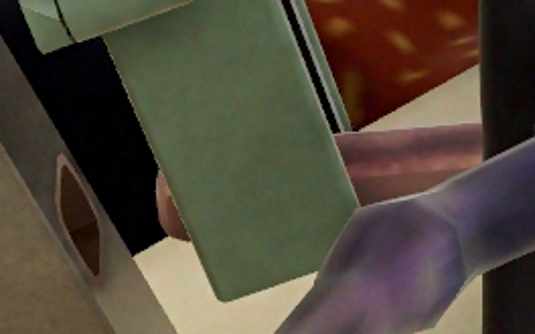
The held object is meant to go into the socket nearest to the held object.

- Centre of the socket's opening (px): [80, 219]
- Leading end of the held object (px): [156, 198]
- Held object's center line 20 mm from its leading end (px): [296, 185]
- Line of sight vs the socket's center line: 77°
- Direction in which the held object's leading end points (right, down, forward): [-1.00, 0.09, 0.03]
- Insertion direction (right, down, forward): [-0.88, 0.42, 0.23]
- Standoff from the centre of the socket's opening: 11.2 mm
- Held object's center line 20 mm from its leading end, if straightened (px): [281, 137]
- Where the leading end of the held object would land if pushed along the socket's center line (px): [87, 231]
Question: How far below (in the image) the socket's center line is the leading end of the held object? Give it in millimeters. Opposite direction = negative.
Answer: 1.9
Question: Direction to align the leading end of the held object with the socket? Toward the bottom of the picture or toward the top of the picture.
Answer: Up
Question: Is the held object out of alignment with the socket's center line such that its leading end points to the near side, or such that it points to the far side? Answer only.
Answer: Near side
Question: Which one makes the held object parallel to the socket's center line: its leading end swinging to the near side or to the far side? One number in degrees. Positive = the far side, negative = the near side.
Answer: 11
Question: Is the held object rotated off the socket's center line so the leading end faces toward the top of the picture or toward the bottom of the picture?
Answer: Up
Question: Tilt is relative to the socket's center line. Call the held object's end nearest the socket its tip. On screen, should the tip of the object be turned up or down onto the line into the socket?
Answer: down
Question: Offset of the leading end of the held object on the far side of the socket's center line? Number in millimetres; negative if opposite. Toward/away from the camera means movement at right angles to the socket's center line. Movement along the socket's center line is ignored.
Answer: 0.8
